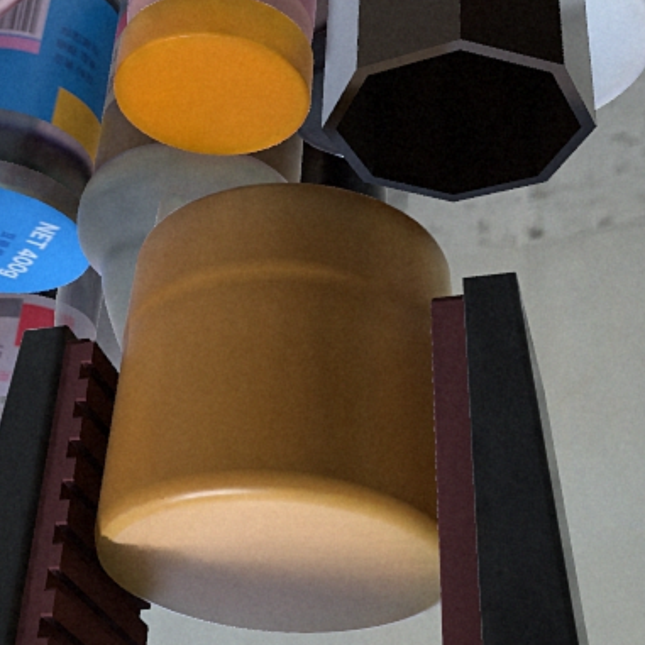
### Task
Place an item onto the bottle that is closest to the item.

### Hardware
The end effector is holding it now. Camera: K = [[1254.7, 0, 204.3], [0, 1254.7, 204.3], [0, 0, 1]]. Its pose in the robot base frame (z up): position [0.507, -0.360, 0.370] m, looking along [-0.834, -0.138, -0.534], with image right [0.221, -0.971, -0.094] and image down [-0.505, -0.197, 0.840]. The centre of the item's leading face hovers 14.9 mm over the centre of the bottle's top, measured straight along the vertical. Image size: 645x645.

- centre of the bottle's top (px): (456, 129)
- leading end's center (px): (291, 278)
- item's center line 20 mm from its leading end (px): (283, 450)
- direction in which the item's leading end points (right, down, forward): [0.08, -0.79, 0.61]
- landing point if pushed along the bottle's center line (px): (299, 162)

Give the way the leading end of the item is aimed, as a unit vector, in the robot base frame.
[-0.10, -0.01, -1.00]

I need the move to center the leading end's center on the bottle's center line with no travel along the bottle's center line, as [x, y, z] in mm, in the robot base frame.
[11.7, -13.8, 0.0]

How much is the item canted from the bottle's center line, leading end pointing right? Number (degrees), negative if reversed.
-1.3

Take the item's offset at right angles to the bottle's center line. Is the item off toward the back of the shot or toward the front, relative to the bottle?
Toward the back

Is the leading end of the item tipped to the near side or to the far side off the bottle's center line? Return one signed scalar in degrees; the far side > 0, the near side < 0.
5.4

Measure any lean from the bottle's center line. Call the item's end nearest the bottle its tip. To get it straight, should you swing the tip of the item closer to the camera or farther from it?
closer

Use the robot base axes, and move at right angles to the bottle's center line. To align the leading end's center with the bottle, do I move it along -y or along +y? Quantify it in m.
0.014 m -y
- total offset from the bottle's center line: 0.018 m
